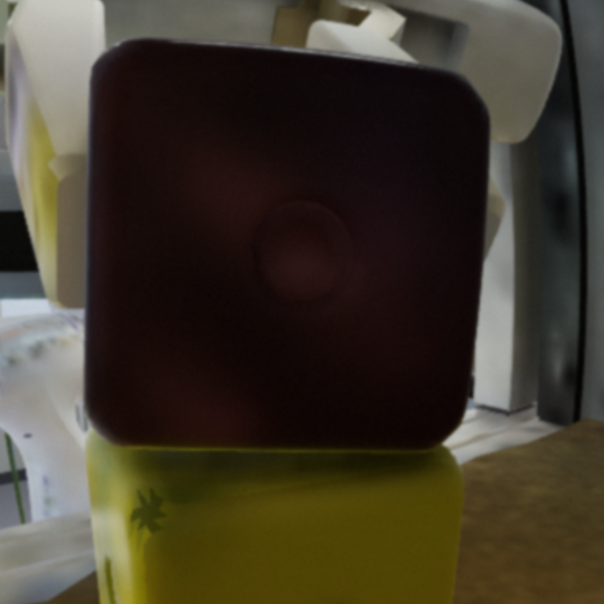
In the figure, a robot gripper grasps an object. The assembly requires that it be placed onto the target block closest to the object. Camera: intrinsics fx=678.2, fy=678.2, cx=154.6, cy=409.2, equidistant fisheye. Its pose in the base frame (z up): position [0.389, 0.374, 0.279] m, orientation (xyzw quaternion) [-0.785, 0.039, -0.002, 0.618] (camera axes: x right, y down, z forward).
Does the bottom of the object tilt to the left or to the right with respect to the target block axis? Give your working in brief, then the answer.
Bottom at [255, 406]
30 mm back along its center line: [269, 132]
If it were straight, that would be at [246, 133]
The difference has a component of 22.4 px to the right
At about 9.39 px/mm, that's 22.4 / 9.39 = 2.4 mm
Its tail end leans asin(2.4 / 30) = 5° that way, so its bottom points to the left
Final answer: Left
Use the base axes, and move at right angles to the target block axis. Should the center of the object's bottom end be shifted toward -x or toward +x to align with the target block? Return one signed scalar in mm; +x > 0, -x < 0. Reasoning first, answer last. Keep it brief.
Move to the right ≈ 0.3 mm, along [0.98, -0.20, 0.00]
Move away from the viewer ≈ 0.2 mm, along [0.20, 0.98, 0.00]
x: 0.3 × 0.98 + 0.2 × 0.2 = 0.3 mm
Final answer: +0.3
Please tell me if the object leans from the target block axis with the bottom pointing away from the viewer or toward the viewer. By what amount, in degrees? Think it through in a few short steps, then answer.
Bottom at [255, 406]
30 mm back along its center line: [269, 132]
If it were straight, that would be at [246, 133]
The difference has a component of 1.3 px toward the viewer
At about 1.51 px/mm, that's 1.3 / 1.51 = 0.9 mm
Its tail end leans asin(0.9 / 30) = 2° that way, so its bottom points away from the viewer
Final answer: 2° away
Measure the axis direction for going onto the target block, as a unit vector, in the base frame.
[0.00, 0.00, -1.00]
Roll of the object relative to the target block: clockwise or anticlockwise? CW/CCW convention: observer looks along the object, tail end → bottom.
Clockwise
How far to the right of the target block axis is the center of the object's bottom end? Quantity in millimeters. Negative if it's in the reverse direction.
-0.3
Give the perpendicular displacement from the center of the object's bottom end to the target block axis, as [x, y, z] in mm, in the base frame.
[0.3, 0.1, 0.0]
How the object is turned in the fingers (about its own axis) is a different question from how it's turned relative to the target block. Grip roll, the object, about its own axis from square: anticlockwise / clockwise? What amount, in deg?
5° clockwise
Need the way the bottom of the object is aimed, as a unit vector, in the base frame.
[-0.07, 0.04, -1.00]
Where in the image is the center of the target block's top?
[257, 425]
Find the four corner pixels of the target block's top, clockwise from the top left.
[89, 407], [323, 385], [470, 448], [143, 495]
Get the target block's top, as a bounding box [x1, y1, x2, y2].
[89, 385, 470, 495]
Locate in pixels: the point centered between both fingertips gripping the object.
[288, 254]
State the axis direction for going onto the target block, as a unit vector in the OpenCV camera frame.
[0.05, 0.97, 0.24]
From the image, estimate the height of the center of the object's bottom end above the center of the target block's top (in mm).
2.3
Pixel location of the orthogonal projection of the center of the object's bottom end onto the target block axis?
[257, 406]
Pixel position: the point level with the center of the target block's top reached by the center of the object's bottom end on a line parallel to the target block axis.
[255, 426]
